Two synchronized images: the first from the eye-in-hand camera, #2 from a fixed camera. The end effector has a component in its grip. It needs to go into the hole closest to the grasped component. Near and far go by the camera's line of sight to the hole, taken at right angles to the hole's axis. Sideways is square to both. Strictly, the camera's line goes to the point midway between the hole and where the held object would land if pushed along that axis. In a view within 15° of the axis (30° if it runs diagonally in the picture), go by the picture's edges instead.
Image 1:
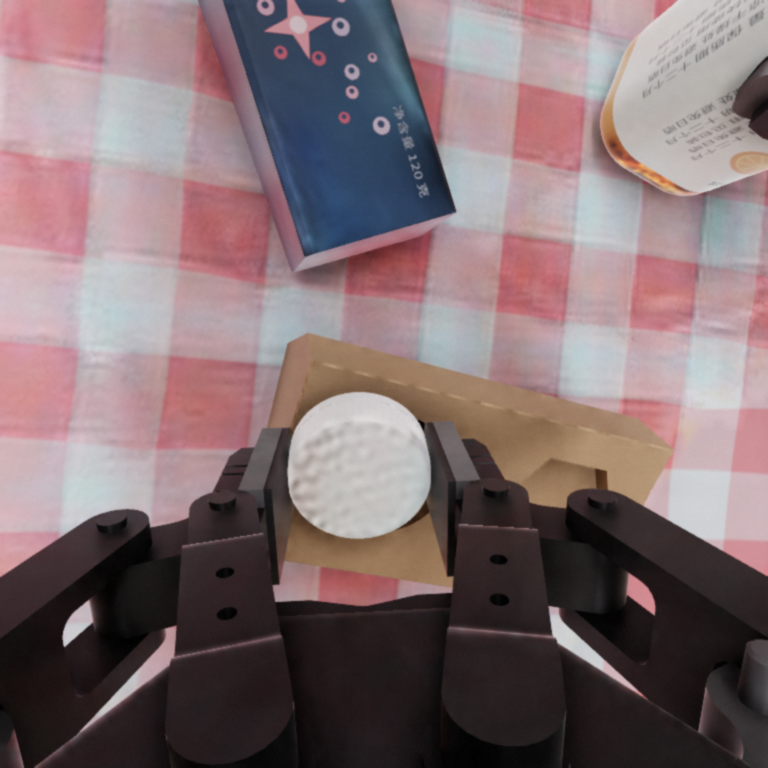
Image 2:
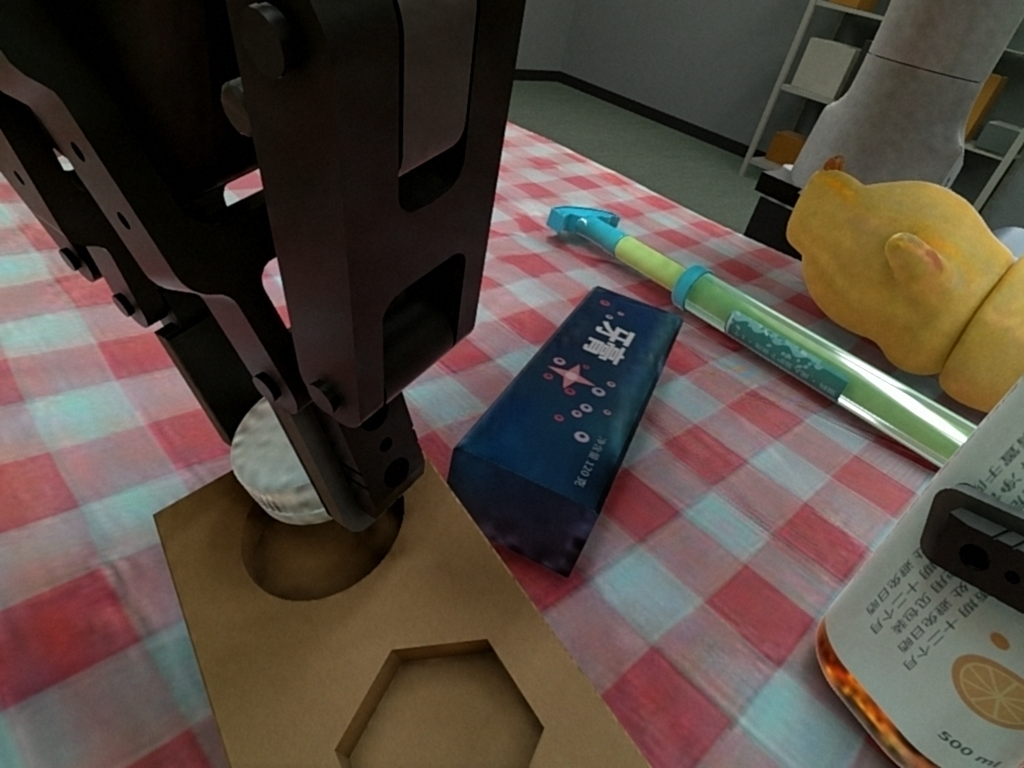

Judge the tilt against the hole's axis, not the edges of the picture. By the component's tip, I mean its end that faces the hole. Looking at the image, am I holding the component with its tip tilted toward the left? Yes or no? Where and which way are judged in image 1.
No
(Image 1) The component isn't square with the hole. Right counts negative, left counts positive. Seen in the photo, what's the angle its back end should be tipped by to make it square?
-5°
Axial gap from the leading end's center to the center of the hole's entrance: 5 mm
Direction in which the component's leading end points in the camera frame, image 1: [-0.06, -0.41, 0.91]
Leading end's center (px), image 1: (358, 453)
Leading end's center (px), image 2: (328, 459)
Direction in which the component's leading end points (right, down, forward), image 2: [0.21, 0.68, 0.71]
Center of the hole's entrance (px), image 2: (322, 519)
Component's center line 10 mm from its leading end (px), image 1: (359, 474)
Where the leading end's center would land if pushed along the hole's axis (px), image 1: (356, 443)
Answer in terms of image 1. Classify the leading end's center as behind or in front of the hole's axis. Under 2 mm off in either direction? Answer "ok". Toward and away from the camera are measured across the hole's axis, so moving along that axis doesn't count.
In front
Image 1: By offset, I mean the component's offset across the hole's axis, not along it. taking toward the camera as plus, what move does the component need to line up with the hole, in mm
-12 mm
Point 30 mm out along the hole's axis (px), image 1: (403, 544)
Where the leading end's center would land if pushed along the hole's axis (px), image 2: (336, 471)
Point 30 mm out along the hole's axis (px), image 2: (267, 445)
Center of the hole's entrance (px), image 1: (383, 475)
